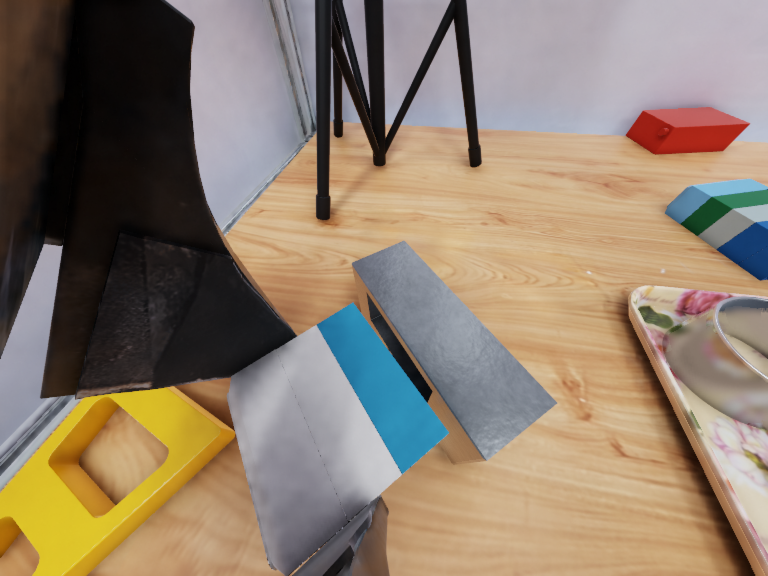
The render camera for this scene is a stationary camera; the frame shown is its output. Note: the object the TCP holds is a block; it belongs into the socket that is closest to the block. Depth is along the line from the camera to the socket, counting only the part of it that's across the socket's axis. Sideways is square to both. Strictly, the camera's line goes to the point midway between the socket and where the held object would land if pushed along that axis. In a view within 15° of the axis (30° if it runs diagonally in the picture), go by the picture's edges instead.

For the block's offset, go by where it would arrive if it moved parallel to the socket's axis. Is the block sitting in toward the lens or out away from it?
in
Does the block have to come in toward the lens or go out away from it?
out
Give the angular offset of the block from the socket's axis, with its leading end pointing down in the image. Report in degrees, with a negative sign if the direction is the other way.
-5
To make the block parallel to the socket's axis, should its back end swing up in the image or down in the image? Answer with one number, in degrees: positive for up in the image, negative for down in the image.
5
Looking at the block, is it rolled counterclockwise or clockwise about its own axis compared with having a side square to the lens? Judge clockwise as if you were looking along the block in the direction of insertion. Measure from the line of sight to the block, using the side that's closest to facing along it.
counterclockwise
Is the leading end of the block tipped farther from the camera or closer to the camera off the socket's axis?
closer
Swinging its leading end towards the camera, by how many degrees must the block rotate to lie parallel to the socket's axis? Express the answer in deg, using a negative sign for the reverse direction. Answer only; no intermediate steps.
-3
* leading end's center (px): (395, 368)
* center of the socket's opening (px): (394, 347)
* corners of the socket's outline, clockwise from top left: (366, 291), (432, 391), (425, 407), (370, 319)
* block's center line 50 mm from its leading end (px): (292, 443)
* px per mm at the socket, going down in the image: 1.8
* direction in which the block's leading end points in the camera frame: [0.82, -0.51, 0.26]
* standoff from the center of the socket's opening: 10.6 mm
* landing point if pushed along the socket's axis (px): (414, 356)
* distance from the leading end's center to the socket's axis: 30.5 mm
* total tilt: 6°
